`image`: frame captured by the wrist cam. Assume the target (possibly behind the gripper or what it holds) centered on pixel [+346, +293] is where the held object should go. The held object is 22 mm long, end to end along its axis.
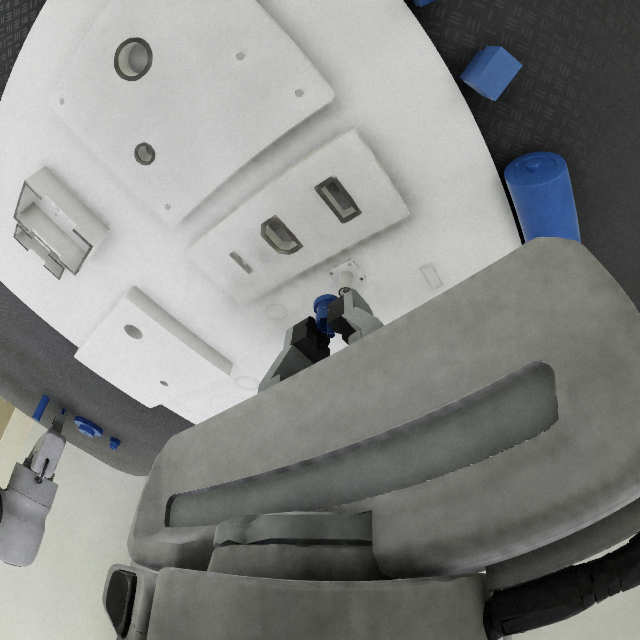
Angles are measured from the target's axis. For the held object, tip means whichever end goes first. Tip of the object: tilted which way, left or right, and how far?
9° to the left

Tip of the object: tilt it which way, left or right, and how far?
9° to the right

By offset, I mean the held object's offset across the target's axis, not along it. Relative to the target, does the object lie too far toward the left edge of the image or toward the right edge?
It lies too far toward the left edge.

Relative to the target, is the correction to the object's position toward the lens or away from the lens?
Away from the lens

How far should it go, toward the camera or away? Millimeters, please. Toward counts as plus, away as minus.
-1.4 mm

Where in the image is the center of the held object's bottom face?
(327, 303)

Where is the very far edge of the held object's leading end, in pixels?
(326, 313)

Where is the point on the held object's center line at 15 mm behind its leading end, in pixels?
(329, 324)

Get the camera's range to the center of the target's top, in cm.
17.8 cm

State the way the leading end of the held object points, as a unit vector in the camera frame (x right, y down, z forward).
[-0.07, -0.72, 0.69]

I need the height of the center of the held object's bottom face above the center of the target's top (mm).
10.7

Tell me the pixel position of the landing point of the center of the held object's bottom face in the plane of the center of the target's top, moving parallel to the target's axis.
(328, 290)

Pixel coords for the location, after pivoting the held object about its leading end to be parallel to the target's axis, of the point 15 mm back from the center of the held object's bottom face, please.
(324, 325)

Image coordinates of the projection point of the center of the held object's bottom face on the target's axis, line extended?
(345, 307)

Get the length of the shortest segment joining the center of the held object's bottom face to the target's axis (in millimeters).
9.8
